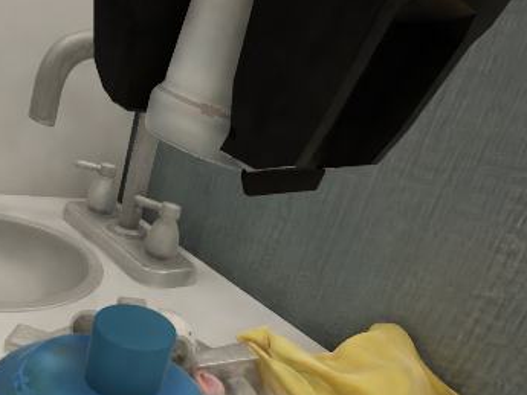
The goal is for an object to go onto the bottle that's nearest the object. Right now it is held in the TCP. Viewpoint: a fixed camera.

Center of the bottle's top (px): (136, 324)
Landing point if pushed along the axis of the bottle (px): (169, 316)
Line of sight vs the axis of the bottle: 59 degrees
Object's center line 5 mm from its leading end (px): (228, 117)
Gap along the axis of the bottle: 32.6 mm
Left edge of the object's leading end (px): (144, 123)

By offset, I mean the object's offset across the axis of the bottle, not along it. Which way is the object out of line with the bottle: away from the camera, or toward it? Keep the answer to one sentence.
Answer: It is out of line away from the camera.

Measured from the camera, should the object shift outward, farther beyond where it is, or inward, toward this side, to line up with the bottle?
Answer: Inward

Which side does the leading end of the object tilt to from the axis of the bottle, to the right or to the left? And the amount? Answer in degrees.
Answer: Left, 1 degree
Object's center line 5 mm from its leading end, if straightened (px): (227, 117)
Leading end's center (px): (218, 149)

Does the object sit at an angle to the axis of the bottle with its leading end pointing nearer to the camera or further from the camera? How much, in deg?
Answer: Further, 2 degrees
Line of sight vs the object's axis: 81 degrees
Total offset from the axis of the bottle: 8.0 mm
